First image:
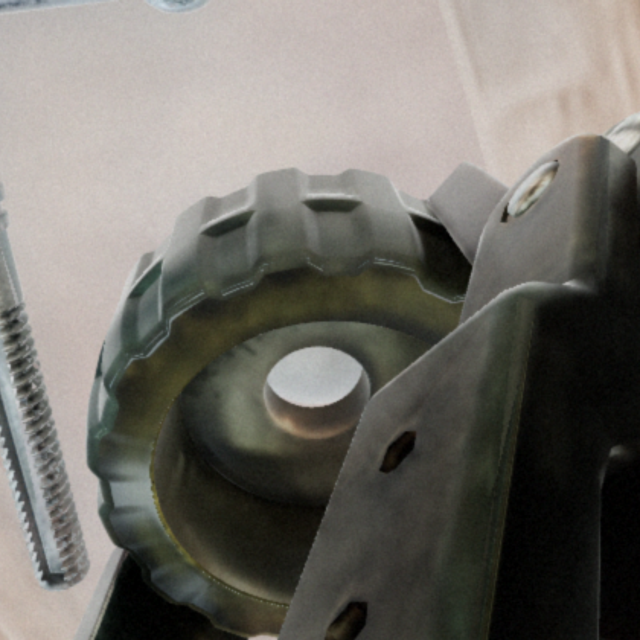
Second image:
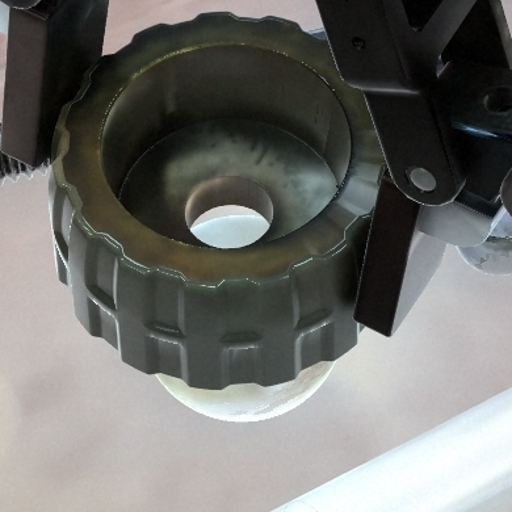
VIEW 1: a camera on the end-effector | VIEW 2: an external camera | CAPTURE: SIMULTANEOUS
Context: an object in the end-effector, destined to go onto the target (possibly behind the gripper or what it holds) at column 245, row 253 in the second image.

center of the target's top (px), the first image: [313, 336]
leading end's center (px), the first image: [312, 361]
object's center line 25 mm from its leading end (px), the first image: [324, 456]
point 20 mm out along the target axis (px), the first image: [309, 393]
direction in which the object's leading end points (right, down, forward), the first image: [-0.01, -0.44, 0.90]
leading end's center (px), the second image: [230, 244]
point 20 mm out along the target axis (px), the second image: [249, 178]
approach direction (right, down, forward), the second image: [-0.04, 0.62, 0.78]
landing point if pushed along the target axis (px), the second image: [230, 255]
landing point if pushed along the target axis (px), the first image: [313, 353]
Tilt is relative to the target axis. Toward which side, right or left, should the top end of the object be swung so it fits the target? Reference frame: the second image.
right
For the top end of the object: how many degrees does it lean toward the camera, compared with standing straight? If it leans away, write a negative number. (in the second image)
+6°
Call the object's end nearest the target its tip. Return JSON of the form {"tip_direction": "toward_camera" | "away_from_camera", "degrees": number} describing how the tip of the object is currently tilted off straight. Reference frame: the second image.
{"tip_direction": "away_from_camera", "degrees": 6}
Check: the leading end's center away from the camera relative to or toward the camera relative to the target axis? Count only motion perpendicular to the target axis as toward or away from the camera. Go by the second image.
toward
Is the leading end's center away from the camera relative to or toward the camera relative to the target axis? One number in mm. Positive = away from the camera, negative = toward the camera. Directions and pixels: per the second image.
-0.7
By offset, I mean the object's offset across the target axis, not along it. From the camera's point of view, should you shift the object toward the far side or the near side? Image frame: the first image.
The near side
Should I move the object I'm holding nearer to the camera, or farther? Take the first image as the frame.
I should move it nearer.
